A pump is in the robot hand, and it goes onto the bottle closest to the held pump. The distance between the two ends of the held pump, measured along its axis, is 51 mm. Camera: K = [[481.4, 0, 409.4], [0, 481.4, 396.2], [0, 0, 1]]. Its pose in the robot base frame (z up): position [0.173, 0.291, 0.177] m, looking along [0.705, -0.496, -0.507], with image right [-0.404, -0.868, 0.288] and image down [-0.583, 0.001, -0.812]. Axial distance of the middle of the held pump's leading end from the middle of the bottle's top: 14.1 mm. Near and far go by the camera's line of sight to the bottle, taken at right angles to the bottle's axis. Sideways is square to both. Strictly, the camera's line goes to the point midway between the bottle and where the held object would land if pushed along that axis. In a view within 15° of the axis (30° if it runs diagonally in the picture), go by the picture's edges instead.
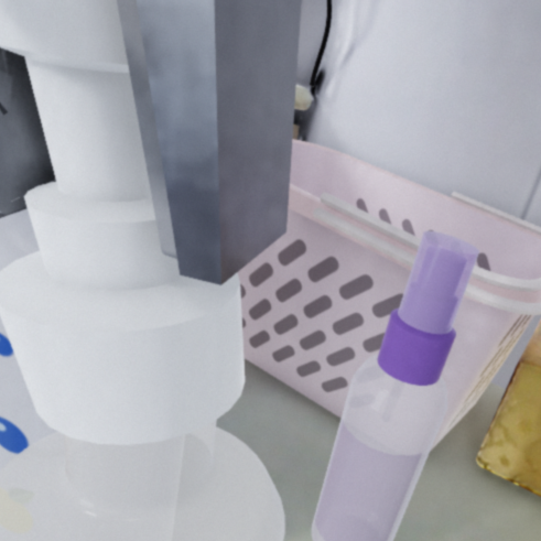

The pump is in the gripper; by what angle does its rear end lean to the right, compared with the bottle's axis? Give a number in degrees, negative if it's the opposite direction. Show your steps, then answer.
Leading end at [148, 384]
30 mm back along its center line: [90, 141]
If it were straight, that would be at [152, 147]
The difference has a component of 62.8 px to the left
At about 11.8 px/mm, that's 62.8 / 11.8 = 5.3 mm
Its rear end leans asin(5.3 / 30) = 10° that way, so its leading end points to the right
So: -10
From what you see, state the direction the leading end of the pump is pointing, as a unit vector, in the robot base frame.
[0.04, -0.18, -0.98]
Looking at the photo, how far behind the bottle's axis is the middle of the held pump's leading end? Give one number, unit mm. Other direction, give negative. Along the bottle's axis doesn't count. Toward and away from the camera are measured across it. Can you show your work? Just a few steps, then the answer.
Leading end at [148, 384], bottle at [143, 462]
Gap along the axis ≈ 14.1 mm
Pushed straight on, it lands at [147, 461]
Its miss has a component of 0.4 px away from the viewer
Scale that way ≈ 4.52 px/mm
Offset = 0.4 / 4.52 = 0.1 mm
So: 0.1
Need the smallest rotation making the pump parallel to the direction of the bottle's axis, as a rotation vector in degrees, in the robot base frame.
[10, 2, 0]
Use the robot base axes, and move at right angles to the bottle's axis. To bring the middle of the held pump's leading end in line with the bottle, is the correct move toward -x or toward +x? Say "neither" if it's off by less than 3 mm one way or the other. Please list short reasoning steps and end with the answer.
Move to the right ≈ -0.5 mm, along [-0.02, -1.00, 0.00]
Move away from the viewer ≈ -0.1 mm, along [1.00, -0.02, 0.00]
x: -0.5 × -0.02 + -0.1 × 1.0 = -0.1 mm
So: neither
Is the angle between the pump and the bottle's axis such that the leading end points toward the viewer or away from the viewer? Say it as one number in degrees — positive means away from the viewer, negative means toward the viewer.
2
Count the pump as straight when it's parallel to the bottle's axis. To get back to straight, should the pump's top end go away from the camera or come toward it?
Away
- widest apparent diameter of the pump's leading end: 210 px
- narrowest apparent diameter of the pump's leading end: 111 px
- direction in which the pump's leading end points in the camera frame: [-0.14, 0.78, 0.61]
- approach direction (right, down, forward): [-0.29, 0.81, 0.51]
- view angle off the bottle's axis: 48°
